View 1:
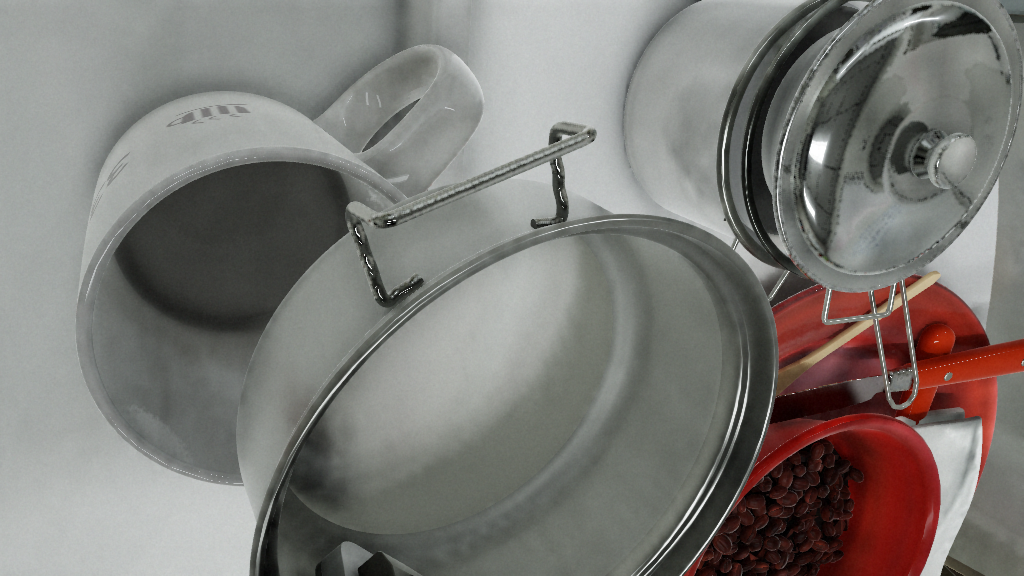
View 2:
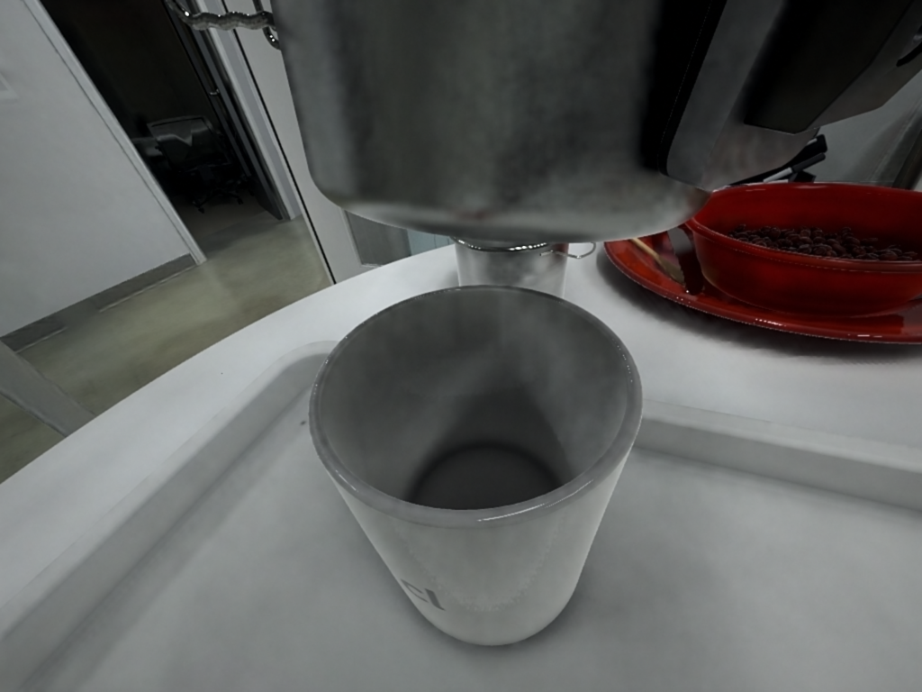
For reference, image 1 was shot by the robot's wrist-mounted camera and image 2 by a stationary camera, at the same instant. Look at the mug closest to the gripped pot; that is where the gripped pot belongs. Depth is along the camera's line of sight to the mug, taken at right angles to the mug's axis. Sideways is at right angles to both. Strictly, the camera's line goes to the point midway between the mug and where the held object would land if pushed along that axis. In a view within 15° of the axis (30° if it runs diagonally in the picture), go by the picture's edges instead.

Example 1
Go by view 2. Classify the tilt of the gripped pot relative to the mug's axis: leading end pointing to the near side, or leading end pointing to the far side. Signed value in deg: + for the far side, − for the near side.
-4.5
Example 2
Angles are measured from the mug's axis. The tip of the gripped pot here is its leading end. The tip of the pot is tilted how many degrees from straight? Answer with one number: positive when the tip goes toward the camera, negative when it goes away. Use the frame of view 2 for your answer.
+4.5°
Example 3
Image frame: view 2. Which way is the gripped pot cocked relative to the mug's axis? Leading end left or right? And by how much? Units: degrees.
8.2 deg left
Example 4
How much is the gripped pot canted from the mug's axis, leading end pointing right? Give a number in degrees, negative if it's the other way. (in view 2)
-8.2
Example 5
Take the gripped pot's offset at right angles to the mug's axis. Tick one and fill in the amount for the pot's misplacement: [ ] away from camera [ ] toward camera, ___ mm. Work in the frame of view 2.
Away from camera, 29 mm
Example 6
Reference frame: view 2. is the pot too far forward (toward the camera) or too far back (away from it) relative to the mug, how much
too far back, 29 mm
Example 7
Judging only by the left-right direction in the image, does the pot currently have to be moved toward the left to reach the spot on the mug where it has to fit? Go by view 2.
Yes
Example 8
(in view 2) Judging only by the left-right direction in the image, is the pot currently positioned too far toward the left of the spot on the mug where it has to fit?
No
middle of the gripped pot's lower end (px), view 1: [457, 379]
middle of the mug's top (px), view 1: [280, 331]
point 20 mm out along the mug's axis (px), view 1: [295, 369]
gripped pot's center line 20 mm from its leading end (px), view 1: [505, 435]
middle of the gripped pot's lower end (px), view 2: [499, 194]
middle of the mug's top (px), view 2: [467, 359]
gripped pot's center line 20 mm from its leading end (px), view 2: [509, 97]
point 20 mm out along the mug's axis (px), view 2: [459, 291]
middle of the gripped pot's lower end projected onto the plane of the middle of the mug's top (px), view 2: [502, 297]
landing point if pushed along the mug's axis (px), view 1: [413, 322]
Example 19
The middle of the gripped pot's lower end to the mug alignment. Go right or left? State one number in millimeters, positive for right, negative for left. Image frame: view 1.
-27
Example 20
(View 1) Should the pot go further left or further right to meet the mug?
left
